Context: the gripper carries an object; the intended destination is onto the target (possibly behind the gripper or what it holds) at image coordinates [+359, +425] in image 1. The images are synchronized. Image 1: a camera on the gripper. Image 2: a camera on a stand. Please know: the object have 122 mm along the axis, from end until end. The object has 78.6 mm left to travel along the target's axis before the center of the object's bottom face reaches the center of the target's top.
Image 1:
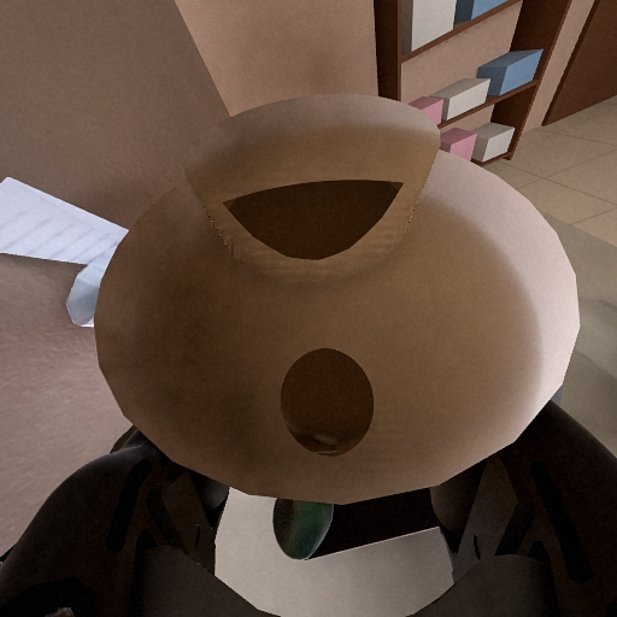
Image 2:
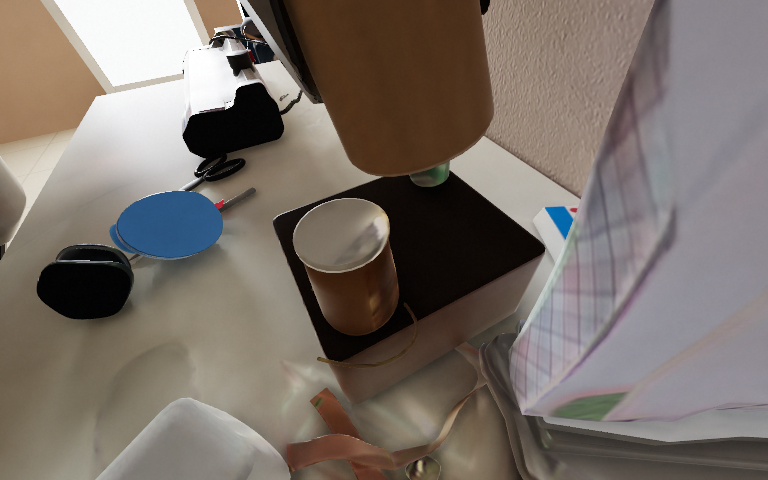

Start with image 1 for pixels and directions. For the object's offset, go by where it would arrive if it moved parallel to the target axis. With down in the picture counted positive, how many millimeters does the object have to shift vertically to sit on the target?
15.9 mm
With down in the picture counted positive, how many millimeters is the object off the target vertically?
-15.9 mm
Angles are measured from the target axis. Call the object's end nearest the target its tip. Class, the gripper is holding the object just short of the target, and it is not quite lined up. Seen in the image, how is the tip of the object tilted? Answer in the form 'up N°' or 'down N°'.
up 6.4°
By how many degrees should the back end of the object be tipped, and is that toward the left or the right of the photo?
14.4°, toward the left.
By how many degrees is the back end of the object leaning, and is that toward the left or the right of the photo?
14.4°, toward the right.
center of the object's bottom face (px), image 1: [325, 380]
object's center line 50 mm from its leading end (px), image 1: [323, 356]
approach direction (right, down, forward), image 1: [0.33, 0.57, 0.75]
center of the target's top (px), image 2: [397, 231]
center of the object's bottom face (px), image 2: [417, 134]
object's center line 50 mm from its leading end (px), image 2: [383, 12]
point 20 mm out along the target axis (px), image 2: [396, 209]
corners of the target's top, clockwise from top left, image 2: [269, 216], [434, 156], [552, 248], [329, 368]
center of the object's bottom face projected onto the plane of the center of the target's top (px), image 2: [415, 244]
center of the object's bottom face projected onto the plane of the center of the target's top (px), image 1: [348, 406]
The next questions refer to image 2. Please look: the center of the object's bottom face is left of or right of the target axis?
right
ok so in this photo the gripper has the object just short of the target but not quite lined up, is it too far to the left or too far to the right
too far to the right
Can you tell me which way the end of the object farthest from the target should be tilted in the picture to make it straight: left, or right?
Right
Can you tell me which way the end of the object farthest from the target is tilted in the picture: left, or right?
Left
